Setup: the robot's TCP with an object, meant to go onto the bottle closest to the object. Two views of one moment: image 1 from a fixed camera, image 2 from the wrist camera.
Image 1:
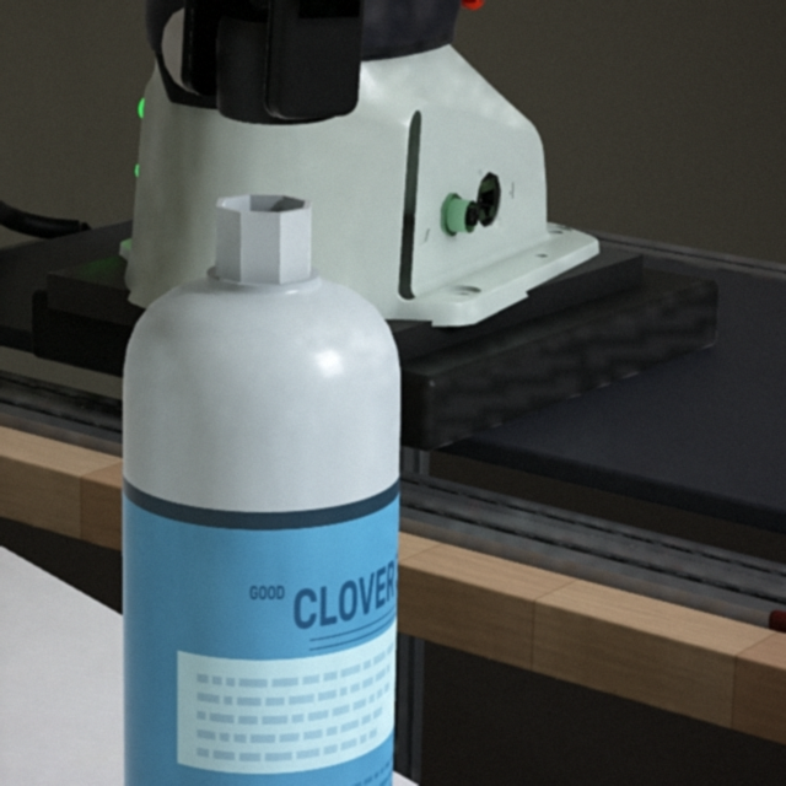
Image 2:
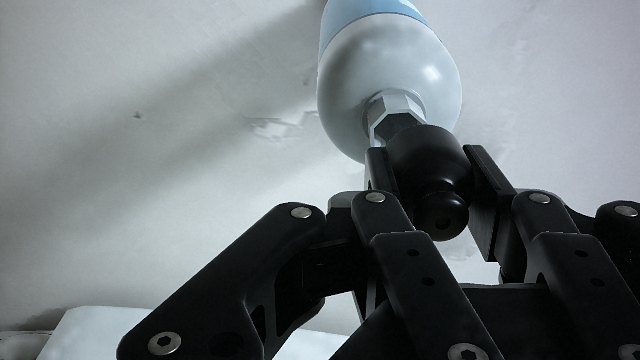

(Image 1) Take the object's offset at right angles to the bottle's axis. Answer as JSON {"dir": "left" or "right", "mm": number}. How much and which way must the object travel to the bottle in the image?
{"dir": "left", "mm": 3.3}

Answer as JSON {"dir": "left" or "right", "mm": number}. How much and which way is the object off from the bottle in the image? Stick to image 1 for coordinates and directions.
{"dir": "right", "mm": 3.3}

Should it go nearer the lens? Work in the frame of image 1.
No

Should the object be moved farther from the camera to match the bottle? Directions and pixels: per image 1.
Yes

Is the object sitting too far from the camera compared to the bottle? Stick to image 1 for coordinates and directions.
No

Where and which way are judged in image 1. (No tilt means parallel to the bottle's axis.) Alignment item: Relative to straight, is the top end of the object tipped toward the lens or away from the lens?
The top end is tipped 1.7° toward the lens.

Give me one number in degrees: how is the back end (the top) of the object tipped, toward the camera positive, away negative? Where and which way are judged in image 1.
+1.7°
